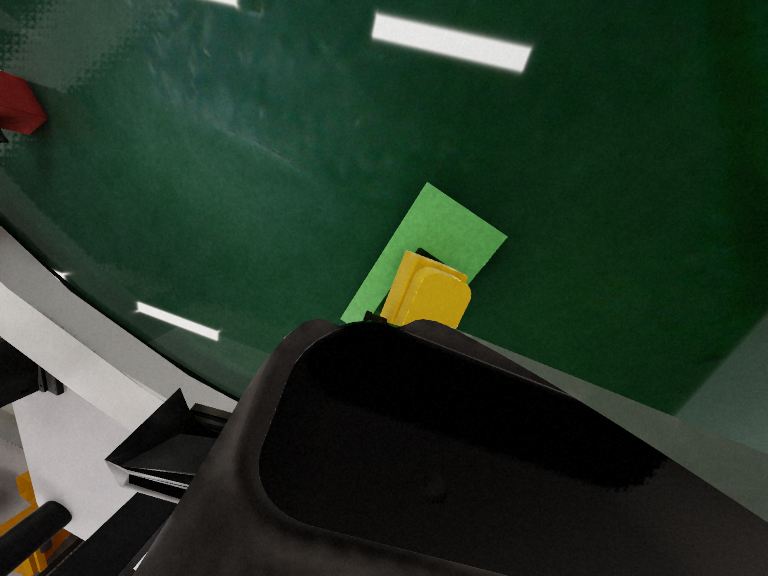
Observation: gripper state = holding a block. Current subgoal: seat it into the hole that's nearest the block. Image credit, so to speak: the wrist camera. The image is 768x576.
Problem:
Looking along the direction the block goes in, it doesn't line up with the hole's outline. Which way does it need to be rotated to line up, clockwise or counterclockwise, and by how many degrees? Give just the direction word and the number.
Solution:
clockwise 12.1

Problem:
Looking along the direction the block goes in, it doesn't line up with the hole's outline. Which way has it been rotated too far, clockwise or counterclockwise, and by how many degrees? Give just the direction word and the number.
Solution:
counterclockwise 12.1

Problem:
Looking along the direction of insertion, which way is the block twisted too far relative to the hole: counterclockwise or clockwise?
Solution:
counterclockwise

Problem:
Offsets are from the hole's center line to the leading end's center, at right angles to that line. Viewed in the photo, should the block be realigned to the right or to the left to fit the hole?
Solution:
Right

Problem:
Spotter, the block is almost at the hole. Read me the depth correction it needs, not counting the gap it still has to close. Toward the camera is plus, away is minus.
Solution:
-1 mm

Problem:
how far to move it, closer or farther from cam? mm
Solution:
farther, 1 mm

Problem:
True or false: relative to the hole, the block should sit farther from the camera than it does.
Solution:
True

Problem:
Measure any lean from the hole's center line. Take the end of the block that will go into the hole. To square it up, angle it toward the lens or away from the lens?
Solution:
Toward the lens

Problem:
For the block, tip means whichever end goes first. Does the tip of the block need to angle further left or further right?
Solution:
Further right

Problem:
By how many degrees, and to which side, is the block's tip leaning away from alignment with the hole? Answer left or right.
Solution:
13.4 degrees, left
